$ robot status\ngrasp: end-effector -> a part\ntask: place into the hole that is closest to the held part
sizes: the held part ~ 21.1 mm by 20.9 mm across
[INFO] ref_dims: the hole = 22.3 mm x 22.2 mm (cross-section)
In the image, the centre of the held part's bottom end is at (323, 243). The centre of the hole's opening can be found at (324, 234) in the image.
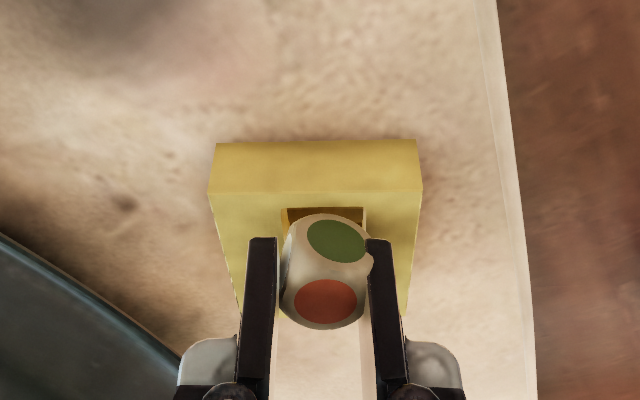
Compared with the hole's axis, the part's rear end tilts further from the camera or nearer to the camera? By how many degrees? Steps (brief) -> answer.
If it were straight, the part would be seen about 53° from end-on
It's seen about 41° from end-on
Its rear end leans 53 - 41 = 12° nearer to the camera, so its leading end points further from the camera
Answer: 12 deg nearer
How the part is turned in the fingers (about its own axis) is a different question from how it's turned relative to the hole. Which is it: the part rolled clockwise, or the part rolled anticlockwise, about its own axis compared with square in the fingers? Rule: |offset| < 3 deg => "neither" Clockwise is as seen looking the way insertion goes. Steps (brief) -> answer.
Across its leading end, its midline runs from (285, 235) to (360, 250)
Square in the fingers, that would run from (284, 242) to (362, 244)
So it's rolled about 14° clockwise
Answer: clockwise
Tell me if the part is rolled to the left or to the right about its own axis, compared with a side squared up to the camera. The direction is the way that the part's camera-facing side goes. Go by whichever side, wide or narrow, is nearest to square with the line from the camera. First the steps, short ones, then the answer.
Across its leading end, its midline runs from (285, 235) to (360, 250)
Square to the camera, that would run from (284, 244) to (362, 242)
So it's rolled about 17° to the right
Answer: right
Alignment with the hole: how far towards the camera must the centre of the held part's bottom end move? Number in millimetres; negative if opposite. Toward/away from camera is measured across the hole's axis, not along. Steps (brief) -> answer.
Leading end at (323, 243), hole at (324, 234)
Gap along the axis ≈ 3.1 mm
Pushed straight in, it lands at (323, 233)
Its miss has a component of 0.2 px nearer to the camera
Scale that way ≈ 2.3 px/mm
Offset = 0.2 / 2.3 = 0.1 mm
Answer: -0.1
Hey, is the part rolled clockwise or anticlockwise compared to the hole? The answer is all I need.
clockwise
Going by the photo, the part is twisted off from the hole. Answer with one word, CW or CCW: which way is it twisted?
CW
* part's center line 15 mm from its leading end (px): (324, 283)
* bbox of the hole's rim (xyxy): [279, 206, 366, 259]
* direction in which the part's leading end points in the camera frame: [-0.01, -0.59, 0.81]
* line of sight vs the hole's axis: 52 deg
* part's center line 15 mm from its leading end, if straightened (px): (323, 291)
